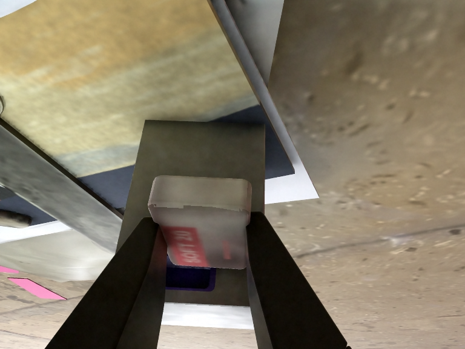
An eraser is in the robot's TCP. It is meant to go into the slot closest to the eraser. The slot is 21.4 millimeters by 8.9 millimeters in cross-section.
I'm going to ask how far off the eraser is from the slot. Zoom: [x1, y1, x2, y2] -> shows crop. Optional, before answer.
[90, 59, 380, 349]
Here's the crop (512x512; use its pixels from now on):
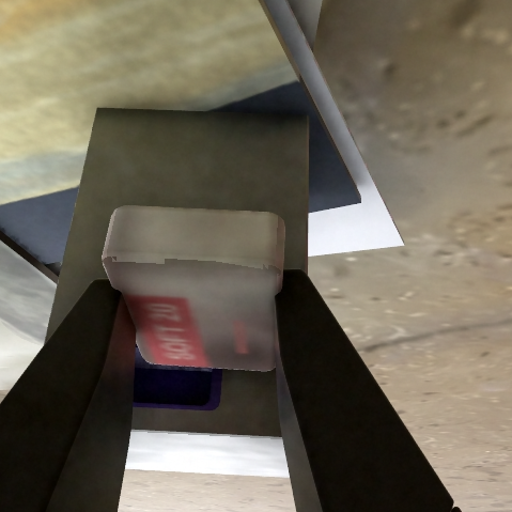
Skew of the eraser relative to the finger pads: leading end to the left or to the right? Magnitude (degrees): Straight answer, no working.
0 degrees
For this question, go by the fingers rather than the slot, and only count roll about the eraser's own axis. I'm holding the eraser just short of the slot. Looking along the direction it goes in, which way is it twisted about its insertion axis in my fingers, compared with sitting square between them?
Clockwise
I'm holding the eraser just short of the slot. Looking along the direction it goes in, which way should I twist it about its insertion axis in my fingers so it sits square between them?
Counterclockwise
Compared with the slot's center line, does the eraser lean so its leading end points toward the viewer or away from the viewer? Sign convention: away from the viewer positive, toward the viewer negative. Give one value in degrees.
-3
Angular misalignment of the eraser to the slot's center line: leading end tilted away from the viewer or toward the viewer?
Toward
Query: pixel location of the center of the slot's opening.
(144, 374)
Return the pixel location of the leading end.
(212, 345)
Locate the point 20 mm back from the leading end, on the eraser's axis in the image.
(201, 282)
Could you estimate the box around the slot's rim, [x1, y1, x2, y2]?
[72, 344, 213, 406]
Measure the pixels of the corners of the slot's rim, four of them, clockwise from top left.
(83, 344), (213, 351), (209, 406), (72, 399)
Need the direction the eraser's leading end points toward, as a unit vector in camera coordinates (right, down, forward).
[0.02, 0.57, 0.82]
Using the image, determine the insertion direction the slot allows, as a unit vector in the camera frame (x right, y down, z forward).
[0.01, 0.53, 0.85]
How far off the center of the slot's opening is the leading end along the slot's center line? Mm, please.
6.9 mm
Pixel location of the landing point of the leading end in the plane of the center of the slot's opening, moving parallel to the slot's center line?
(215, 360)
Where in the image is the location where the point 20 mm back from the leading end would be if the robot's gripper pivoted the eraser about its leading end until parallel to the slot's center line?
(204, 288)
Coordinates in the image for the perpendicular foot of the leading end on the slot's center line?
(138, 360)
